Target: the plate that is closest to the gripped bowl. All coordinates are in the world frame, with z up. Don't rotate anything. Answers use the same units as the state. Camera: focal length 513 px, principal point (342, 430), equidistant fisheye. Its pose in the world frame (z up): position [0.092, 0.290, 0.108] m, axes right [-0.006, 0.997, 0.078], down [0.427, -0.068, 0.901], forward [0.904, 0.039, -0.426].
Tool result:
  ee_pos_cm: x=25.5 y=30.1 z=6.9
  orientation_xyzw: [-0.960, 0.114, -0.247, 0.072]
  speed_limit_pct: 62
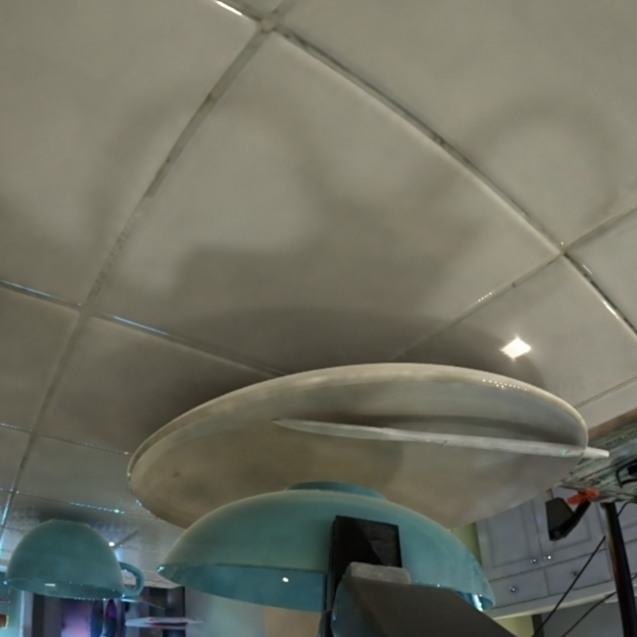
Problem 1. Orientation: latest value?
[-0.960, 0.114, -0.247, 0.072]
